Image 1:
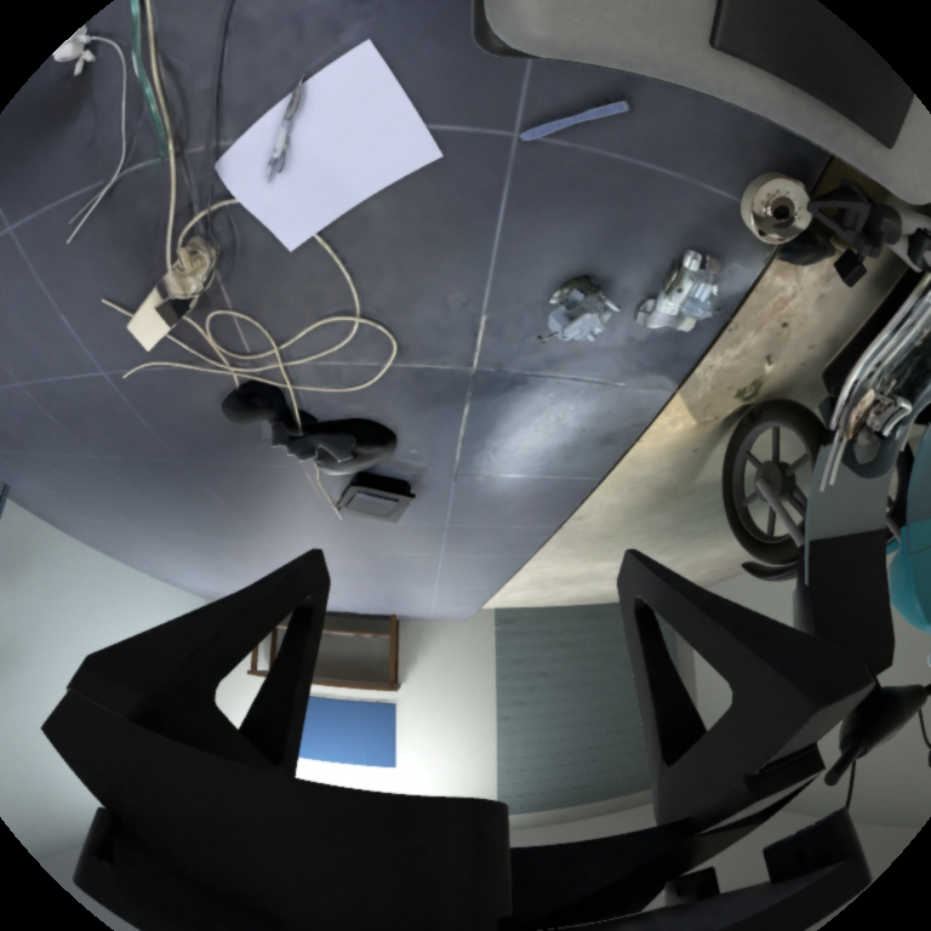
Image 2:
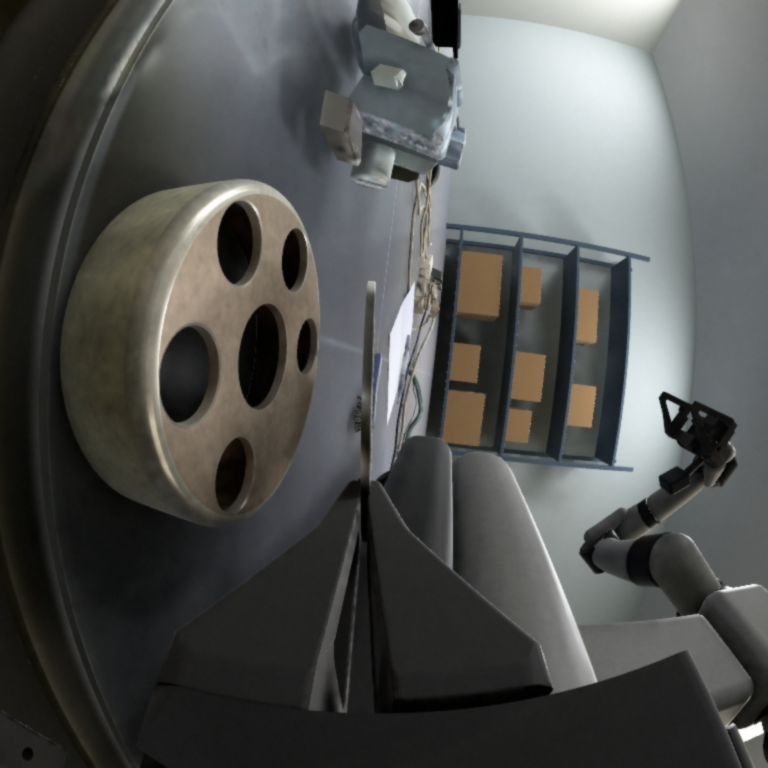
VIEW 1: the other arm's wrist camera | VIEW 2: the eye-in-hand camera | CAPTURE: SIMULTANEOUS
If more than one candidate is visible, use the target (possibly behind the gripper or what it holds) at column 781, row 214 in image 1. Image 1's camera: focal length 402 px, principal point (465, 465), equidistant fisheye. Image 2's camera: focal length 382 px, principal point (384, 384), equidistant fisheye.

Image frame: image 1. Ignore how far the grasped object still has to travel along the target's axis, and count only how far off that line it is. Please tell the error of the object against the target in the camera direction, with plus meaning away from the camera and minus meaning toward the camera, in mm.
-32.0 mm

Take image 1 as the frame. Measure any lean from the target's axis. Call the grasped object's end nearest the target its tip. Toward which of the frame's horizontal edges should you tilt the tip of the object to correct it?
Toward the bottom edge

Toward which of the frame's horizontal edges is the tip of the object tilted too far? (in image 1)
Toward the top edge

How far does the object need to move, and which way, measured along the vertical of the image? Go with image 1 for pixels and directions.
8.6 mm toward the bottom

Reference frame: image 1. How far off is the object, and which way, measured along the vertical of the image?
8.6 mm toward the top

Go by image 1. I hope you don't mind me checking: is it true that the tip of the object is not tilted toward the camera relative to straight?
Yes

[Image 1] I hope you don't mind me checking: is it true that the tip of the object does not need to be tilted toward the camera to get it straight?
No

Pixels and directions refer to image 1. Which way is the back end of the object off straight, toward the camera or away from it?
Toward the camera, by 9°.
